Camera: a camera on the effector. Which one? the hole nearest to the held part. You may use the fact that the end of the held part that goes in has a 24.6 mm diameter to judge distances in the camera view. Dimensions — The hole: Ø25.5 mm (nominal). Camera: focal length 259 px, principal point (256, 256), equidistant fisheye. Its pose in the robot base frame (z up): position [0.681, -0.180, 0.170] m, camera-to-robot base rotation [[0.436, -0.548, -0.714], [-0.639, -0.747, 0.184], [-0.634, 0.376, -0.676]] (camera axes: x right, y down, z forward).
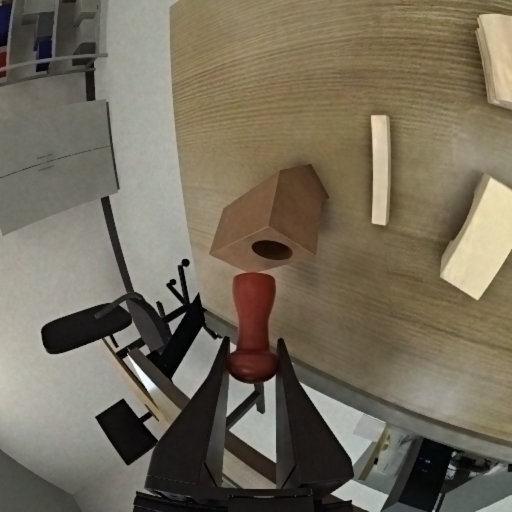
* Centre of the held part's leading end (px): (254, 279)
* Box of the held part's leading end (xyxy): [232, 271, 275, 285]
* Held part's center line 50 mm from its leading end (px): (252, 369)
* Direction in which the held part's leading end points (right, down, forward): [0.01, -0.92, 0.40]
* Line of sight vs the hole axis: 63.9°
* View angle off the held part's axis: 71.5°
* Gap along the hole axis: 21.4 mm
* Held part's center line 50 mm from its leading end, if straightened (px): (234, 367)
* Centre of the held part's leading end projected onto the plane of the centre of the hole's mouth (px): (261, 245)

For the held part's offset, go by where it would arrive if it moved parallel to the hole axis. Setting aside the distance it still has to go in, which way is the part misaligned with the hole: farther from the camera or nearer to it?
Nearer

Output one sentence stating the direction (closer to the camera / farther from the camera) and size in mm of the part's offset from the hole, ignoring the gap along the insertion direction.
The part is 3.5 mm closer to the camera.

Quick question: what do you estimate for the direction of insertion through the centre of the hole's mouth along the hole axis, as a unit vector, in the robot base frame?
[0.28, 0.61, -0.74]

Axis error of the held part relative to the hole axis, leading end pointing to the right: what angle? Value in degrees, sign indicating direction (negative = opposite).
-10.8

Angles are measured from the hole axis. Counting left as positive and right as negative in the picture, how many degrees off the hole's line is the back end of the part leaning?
-10.8°

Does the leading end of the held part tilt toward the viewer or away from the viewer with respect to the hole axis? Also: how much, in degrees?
Toward, 0.6°

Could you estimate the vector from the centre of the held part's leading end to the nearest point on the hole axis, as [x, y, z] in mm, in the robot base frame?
[-0.8, -5.8, -5.1]
